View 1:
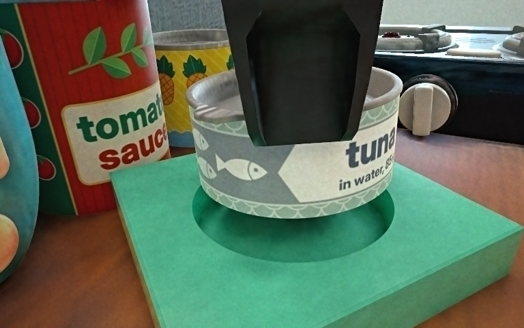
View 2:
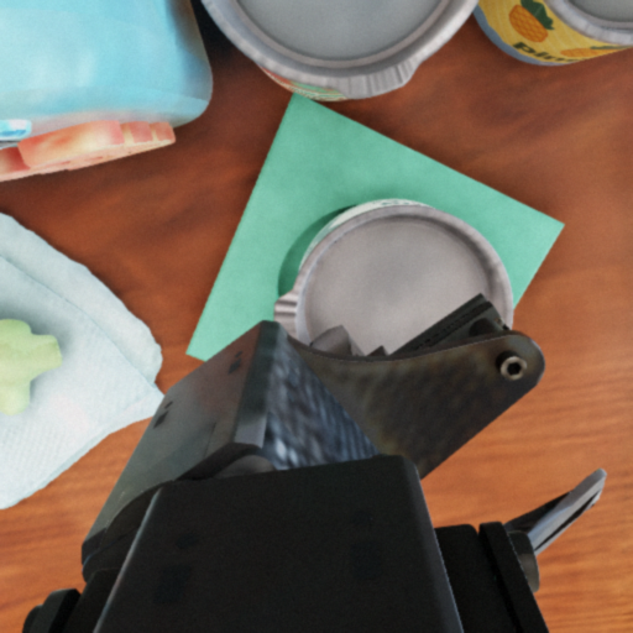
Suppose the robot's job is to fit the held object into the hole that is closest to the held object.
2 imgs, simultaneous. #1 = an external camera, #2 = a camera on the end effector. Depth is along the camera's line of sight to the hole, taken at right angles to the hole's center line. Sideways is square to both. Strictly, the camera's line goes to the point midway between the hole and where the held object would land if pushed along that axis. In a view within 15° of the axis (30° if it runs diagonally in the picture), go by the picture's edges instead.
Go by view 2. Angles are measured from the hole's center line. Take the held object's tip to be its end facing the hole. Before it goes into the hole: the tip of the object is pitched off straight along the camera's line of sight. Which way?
Away from the lens
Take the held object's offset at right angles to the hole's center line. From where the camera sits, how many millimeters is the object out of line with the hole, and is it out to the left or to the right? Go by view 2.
7.3 mm, to the right
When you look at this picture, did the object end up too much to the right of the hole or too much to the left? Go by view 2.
right
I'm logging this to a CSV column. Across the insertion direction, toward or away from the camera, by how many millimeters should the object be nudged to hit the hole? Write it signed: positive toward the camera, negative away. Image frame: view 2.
-0.7
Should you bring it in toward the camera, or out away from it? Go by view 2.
Out away from it
